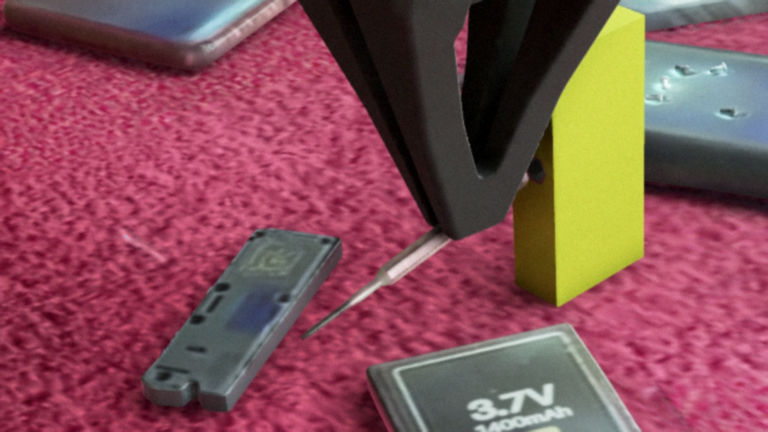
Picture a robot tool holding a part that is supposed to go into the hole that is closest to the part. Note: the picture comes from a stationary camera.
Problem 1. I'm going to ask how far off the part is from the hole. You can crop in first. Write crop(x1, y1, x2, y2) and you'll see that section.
crop(400, 110, 560, 270)
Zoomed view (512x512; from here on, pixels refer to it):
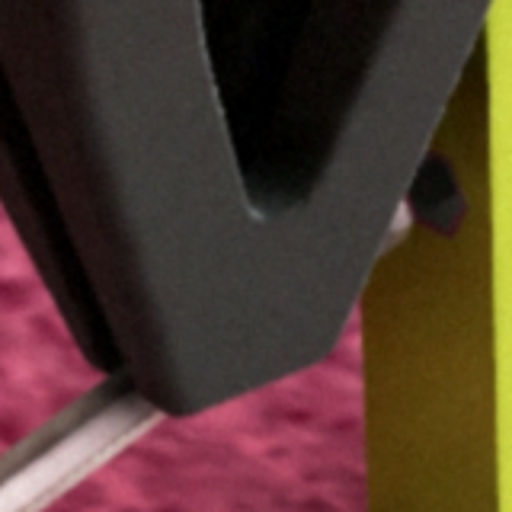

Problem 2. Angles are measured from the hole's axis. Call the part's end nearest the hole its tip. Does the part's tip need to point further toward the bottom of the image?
Yes

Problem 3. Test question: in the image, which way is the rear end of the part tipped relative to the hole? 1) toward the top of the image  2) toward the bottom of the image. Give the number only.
2

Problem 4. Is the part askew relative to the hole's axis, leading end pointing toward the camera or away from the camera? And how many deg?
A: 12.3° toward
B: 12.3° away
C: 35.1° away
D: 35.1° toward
A

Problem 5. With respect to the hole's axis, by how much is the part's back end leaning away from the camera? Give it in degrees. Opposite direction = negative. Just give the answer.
12.3

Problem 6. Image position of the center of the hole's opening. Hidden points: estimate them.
(431, 190)

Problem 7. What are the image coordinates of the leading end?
(395, 204)

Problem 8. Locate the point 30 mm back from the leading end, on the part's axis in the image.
(64, 452)

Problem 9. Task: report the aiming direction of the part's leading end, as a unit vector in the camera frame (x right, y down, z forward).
[0.76, -0.55, 0.35]

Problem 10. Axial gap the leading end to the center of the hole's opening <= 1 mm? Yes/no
no

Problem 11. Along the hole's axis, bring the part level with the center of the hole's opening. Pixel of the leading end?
(430, 186)

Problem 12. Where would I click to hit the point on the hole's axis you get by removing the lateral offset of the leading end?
(396, 208)
